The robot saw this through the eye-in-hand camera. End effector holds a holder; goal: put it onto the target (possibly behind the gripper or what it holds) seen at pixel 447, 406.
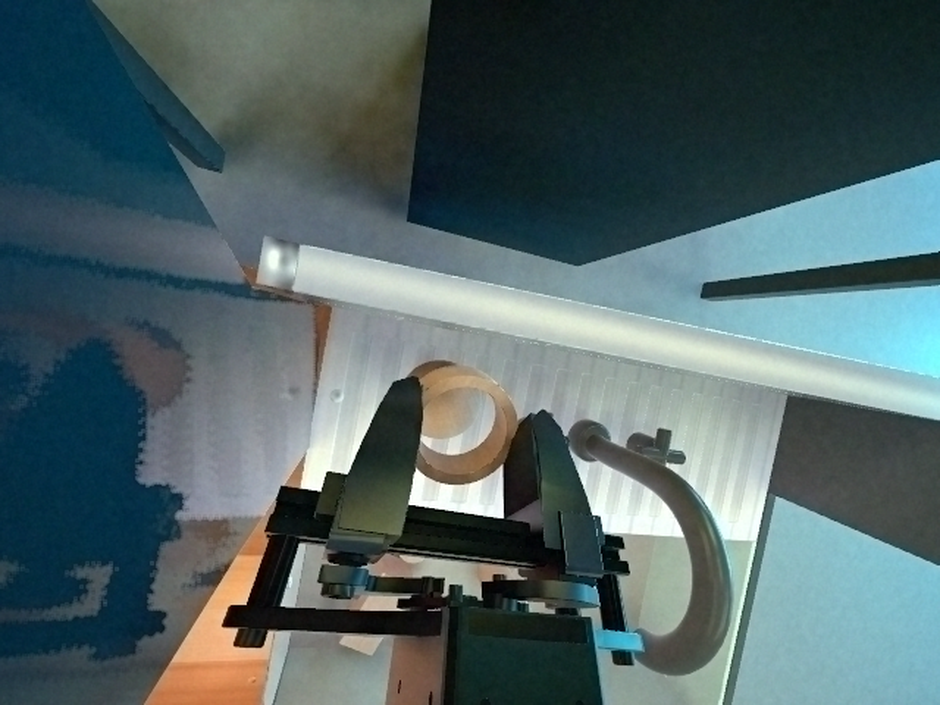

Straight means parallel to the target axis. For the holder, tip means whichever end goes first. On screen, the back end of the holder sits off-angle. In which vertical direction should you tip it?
Up
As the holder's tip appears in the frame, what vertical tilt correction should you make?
Tip tilted down
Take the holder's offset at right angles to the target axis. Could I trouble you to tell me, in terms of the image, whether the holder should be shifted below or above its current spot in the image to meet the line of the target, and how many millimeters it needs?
Below, 2 mm
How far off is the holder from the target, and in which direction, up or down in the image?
2 mm up
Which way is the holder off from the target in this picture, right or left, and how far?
Left, 2 mm
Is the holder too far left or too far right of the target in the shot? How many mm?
Left, 2 mm
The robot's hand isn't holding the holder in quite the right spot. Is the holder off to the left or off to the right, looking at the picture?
It's off to the left.
